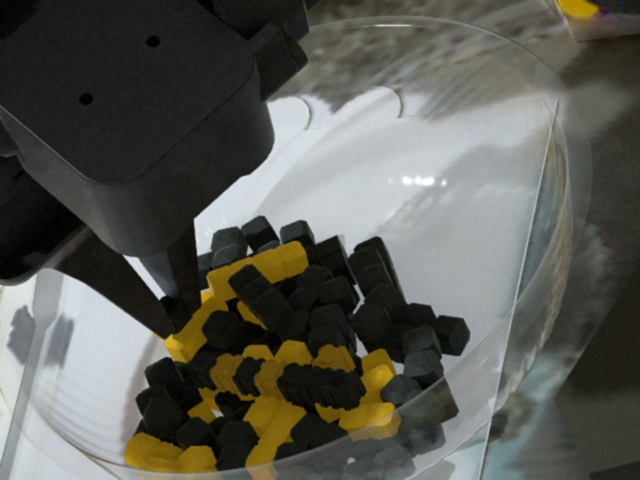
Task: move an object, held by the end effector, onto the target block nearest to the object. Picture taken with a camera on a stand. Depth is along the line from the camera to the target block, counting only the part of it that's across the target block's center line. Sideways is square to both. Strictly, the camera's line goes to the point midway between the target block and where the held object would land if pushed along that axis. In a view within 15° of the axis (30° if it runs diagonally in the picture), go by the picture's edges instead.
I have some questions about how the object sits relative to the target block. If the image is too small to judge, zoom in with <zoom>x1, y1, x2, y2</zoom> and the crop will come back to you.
<zoom>90, 250, 250, 410</zoom>
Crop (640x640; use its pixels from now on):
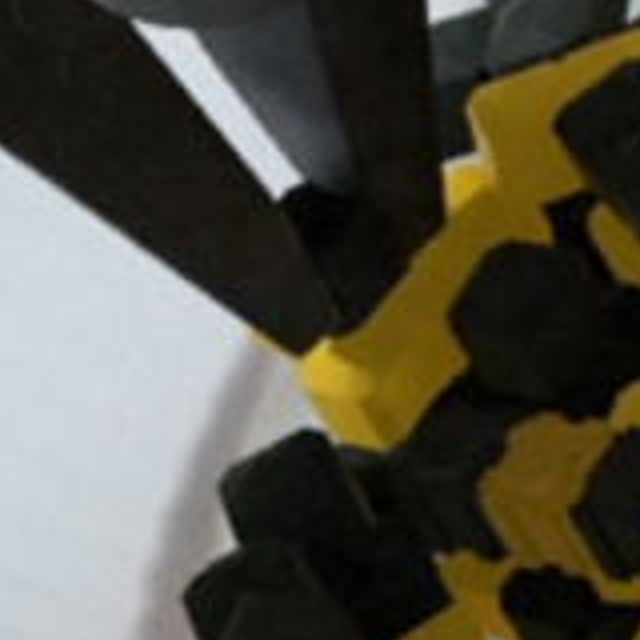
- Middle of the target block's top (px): (404, 272)
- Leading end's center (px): (346, 291)
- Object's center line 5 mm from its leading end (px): (310, 240)
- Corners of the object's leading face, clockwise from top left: (343, 240), (422, 255), (348, 342), (270, 326)
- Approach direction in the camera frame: [0.37, 0.67, 0.64]
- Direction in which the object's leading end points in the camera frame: [0.45, 0.72, 0.53]
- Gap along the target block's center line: 3.3 mm
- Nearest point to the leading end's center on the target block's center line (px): (384, 240)
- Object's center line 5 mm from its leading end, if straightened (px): (316, 243)
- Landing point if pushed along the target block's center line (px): (366, 322)

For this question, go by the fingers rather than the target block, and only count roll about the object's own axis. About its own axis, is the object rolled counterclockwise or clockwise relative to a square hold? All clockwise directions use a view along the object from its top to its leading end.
Counterclockwise

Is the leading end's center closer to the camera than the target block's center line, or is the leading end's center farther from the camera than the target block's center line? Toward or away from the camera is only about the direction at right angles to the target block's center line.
Closer

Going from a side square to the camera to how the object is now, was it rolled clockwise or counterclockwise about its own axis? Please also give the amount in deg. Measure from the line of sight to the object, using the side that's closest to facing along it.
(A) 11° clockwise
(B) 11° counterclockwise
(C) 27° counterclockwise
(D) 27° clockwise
C

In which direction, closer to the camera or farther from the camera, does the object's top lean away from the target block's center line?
Farther

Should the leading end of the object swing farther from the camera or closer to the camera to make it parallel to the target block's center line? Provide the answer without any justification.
Farther
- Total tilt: 8°
